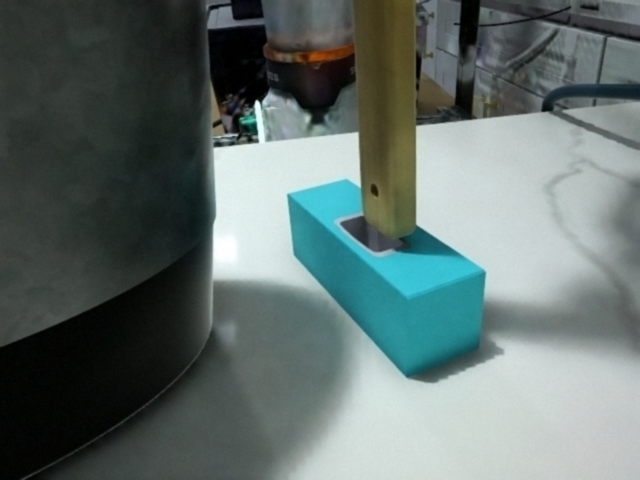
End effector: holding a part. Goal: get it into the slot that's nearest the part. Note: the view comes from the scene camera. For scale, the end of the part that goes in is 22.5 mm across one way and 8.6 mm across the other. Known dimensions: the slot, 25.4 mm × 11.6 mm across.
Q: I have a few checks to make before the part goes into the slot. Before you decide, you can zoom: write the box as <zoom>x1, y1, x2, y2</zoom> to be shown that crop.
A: <zoom>190, 0, 520, 330</zoom>
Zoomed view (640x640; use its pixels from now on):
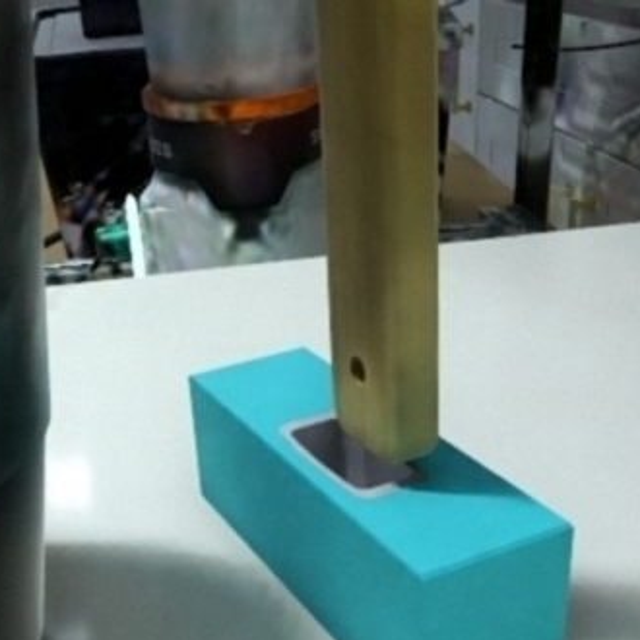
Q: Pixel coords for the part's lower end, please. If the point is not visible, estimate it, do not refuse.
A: (382, 443)
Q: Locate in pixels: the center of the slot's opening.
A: (348, 452)
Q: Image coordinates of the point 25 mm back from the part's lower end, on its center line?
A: (377, 300)
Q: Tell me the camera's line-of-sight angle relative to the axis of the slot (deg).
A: 62
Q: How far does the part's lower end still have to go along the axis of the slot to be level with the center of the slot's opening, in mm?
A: 2.5 mm
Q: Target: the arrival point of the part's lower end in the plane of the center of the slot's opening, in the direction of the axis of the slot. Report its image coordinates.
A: (382, 456)
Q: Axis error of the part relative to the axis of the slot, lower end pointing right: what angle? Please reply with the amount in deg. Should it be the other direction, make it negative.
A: 1
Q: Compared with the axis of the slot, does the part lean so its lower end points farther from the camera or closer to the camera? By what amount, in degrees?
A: 0°
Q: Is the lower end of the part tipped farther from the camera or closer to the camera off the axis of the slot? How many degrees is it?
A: 0°
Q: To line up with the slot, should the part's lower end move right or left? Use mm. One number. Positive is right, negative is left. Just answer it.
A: -5.8
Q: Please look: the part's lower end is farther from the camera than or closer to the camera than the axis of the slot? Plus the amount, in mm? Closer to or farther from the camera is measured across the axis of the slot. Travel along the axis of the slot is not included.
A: 1.9 mm closer
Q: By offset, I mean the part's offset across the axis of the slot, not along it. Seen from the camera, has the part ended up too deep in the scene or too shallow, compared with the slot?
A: Too shallow
